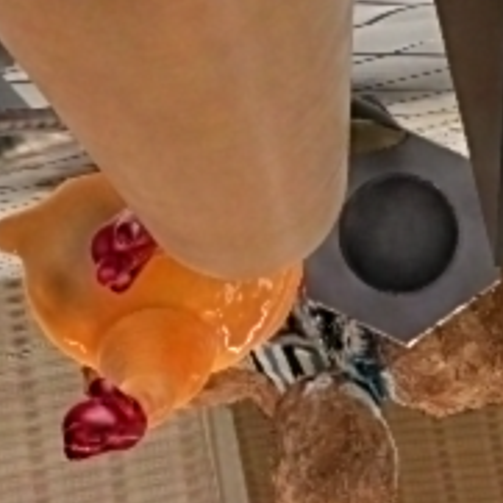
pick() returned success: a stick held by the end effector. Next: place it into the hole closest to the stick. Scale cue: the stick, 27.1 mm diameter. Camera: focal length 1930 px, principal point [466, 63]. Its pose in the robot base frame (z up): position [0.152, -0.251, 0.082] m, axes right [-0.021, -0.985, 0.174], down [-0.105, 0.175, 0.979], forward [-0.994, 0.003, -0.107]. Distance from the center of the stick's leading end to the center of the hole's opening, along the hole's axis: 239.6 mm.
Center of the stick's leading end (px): [241, 175]
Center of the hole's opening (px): [398, 232]
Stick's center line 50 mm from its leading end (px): [217, 102]
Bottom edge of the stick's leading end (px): [239, 281]
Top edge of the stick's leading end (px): [243, 71]
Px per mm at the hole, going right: 4.0
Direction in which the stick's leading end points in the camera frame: [-0.07, 0.21, 0.98]
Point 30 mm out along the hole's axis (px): [390, 230]
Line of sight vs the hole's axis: 3.4 degrees
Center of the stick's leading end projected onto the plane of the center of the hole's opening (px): [372, 220]
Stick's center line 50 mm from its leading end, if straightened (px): [173, 152]
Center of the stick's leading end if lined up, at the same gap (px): [291, 198]
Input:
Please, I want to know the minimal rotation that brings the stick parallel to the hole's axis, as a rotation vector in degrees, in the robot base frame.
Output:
[0, -5, 6]
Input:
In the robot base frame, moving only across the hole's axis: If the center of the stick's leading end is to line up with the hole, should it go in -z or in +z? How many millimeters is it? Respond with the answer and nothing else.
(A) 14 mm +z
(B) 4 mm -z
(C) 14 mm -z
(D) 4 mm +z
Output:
D
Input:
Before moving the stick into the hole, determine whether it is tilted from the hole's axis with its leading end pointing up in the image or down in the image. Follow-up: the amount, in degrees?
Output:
Down, 5.9 degrees
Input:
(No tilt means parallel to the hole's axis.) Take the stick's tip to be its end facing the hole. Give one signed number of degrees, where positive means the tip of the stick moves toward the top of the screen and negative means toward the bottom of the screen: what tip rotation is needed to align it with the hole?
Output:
5.9
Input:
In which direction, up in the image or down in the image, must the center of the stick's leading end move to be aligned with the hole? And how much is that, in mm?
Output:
Down, 3 mm
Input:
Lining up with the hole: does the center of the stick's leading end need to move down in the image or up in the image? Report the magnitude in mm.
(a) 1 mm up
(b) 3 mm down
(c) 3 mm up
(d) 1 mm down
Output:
b
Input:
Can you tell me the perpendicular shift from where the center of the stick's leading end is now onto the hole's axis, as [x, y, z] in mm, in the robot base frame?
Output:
[0.0, -5.8, 4.0]
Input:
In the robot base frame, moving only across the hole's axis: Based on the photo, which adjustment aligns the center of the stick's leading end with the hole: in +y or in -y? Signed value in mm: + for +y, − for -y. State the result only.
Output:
-6
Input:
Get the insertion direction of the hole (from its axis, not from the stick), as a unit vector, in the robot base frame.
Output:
[-1.00, 0.00, 0.00]
